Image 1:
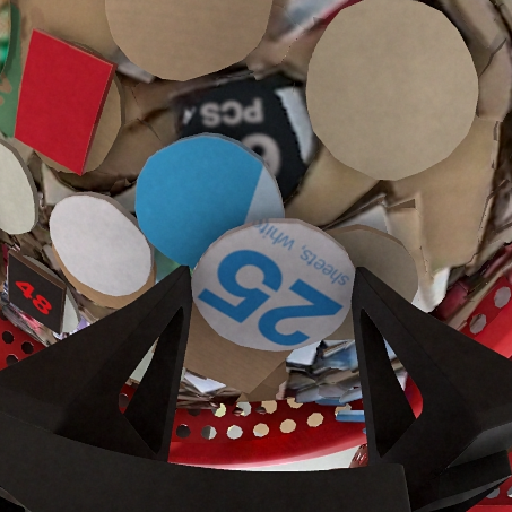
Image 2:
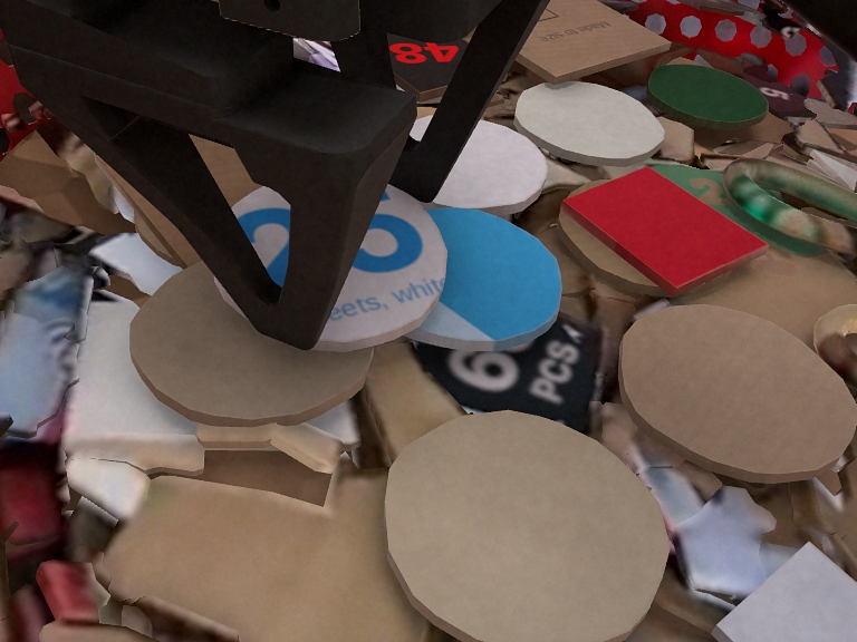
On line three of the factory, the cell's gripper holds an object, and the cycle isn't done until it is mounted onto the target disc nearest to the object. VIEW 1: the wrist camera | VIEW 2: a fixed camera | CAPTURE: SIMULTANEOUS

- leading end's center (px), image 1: [273, 289]
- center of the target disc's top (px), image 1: [347, 294]
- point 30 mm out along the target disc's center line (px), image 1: [354, 356]
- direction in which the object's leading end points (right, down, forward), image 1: [0.03, -0.32, 0.95]
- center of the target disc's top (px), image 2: [256, 328]
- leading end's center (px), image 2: [334, 258]
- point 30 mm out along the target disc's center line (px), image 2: [252, 223]
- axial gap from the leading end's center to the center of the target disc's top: 4.1 mm
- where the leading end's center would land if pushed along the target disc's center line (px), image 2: [333, 271]
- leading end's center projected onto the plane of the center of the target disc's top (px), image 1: [274, 282]
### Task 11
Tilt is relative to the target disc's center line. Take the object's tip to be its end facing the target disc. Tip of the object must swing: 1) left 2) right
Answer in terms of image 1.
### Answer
2
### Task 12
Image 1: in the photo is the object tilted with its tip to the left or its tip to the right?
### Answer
left
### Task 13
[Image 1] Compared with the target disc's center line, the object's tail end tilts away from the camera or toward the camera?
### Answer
toward
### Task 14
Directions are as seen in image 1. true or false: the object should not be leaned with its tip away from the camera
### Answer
true
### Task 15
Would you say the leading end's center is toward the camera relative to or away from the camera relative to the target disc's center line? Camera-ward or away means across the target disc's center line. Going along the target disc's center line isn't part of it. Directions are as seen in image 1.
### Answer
toward
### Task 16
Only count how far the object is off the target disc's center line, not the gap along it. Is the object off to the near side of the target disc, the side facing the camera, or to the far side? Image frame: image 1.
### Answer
near
